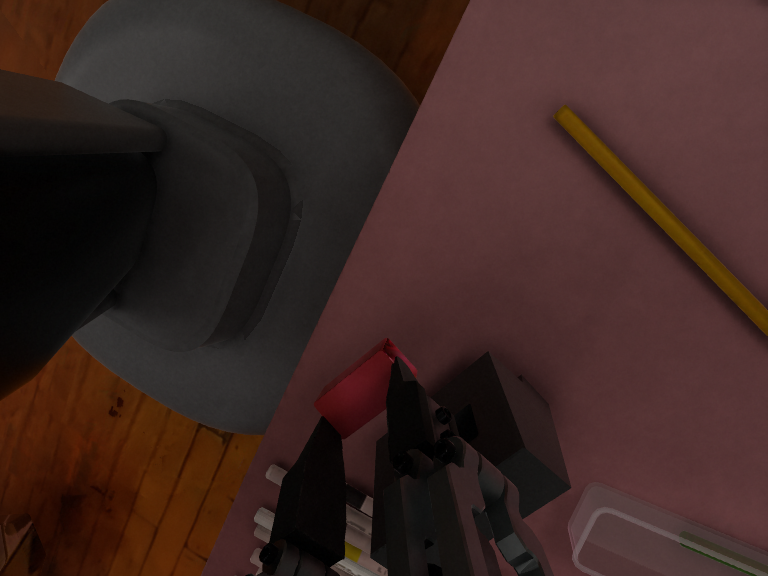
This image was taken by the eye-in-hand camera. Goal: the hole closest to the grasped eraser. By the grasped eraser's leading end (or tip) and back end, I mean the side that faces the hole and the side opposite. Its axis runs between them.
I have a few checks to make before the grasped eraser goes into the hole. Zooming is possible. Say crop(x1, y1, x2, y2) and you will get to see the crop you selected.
crop(300, 310, 510, 520)
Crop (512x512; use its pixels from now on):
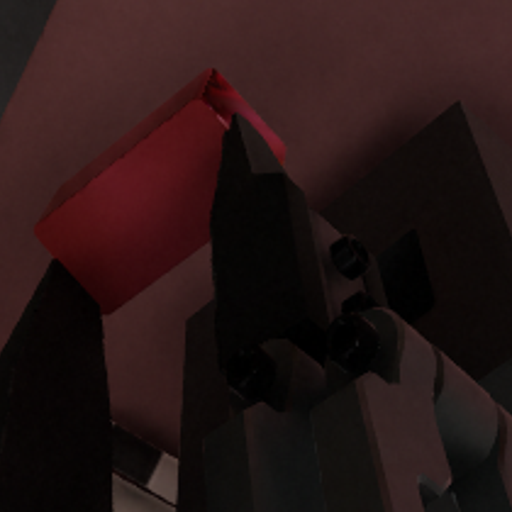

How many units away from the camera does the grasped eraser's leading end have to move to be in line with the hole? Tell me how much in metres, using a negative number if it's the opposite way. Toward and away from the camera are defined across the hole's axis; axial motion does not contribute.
0.003

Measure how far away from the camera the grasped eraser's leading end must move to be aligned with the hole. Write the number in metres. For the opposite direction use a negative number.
0.003

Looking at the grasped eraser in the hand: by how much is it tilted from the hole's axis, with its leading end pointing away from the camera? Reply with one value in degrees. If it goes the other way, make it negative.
-9

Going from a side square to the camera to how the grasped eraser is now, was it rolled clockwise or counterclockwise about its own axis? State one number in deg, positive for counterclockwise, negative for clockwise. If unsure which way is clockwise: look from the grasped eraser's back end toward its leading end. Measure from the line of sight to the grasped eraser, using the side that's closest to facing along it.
-27

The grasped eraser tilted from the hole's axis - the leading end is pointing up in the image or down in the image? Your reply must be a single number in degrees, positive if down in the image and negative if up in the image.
9

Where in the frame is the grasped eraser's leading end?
(198, 234)

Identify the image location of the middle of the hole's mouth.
(332, 334)

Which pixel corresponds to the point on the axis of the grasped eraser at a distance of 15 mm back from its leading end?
(140, 169)

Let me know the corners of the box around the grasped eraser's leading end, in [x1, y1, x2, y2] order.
[104, 148, 290, 322]

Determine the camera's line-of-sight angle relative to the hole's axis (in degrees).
57

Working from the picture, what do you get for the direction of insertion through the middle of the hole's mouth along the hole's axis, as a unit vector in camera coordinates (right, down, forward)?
[0.72, 0.64, 0.25]

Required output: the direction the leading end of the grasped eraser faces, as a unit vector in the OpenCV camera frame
[0.66, 0.75, 0.07]

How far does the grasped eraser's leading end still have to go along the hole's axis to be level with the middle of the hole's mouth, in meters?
0.034 m

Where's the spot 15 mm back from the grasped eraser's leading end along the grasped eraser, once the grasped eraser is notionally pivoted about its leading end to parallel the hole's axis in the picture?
(134, 182)

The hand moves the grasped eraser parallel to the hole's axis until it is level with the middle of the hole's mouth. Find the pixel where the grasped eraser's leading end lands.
(337, 344)
